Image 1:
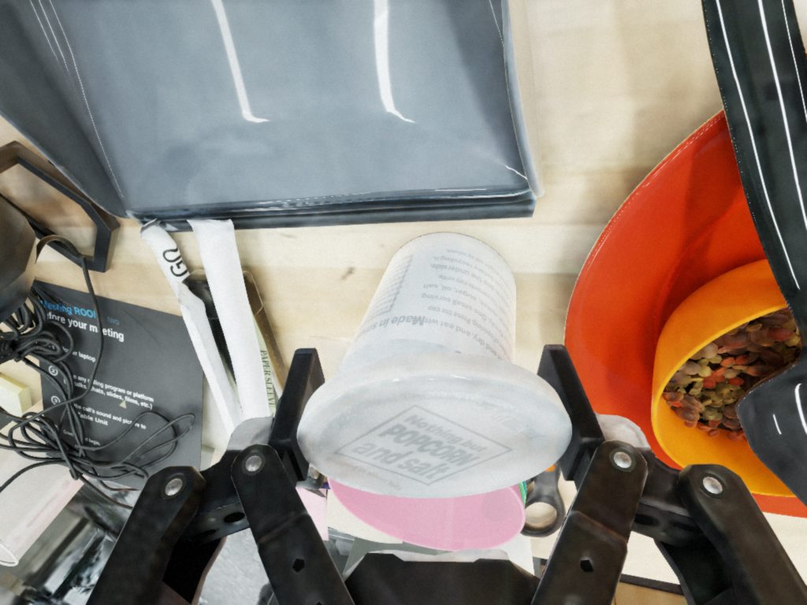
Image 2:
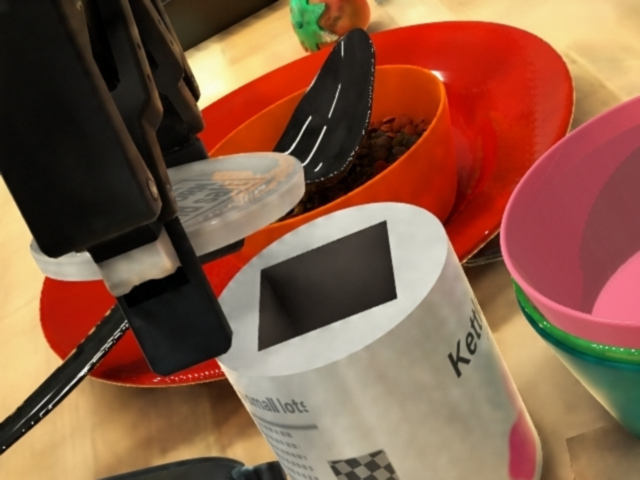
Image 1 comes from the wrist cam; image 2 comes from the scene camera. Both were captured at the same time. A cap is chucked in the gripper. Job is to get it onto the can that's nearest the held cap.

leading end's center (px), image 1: (431,428)
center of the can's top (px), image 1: (419,408)
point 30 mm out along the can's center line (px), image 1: (402,474)
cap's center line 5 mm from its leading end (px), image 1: (432,444)
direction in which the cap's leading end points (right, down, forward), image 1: [0.00, -0.73, 0.69]
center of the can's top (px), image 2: (324,283)
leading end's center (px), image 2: (173,224)
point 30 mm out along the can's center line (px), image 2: (278,200)
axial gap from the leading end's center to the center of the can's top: 31.8 mm
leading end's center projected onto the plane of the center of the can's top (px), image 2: (224,307)
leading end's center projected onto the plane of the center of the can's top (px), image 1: (447,356)

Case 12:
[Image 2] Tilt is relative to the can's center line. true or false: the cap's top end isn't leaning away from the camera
false

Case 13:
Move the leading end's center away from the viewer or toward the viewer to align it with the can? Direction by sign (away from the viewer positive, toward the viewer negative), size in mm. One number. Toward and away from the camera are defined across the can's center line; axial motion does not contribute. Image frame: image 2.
-16.5

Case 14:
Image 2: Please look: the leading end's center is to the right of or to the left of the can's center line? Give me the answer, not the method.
left

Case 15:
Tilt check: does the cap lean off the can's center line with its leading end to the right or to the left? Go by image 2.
left
